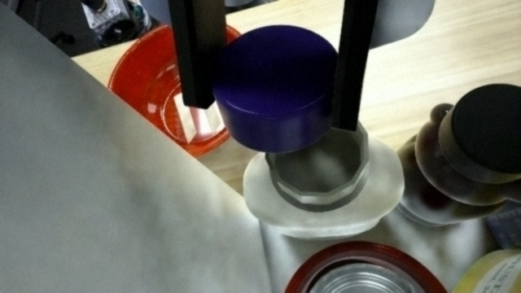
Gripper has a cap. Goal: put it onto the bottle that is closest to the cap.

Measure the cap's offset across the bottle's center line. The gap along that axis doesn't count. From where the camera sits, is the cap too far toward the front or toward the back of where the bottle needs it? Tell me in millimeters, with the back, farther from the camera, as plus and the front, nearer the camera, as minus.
+15.6 mm
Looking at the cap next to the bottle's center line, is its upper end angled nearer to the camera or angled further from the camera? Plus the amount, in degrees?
12° further
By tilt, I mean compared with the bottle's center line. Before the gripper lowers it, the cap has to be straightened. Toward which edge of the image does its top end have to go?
Left
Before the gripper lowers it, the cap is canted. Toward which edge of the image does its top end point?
Right
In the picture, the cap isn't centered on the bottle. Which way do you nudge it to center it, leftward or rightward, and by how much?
Rightward, 9.2 mm
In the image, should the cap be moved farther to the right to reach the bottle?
Yes
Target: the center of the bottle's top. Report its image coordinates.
[315, 146]
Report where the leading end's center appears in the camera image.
[278, 103]
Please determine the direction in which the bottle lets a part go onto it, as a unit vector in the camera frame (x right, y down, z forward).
[0.19, 0.34, 0.92]
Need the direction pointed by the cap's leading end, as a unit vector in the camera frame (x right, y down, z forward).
[0.13, 0.55, 0.83]
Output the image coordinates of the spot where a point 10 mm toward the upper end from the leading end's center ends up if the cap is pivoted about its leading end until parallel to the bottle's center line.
[274, 89]
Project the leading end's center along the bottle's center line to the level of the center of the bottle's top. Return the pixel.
[281, 113]
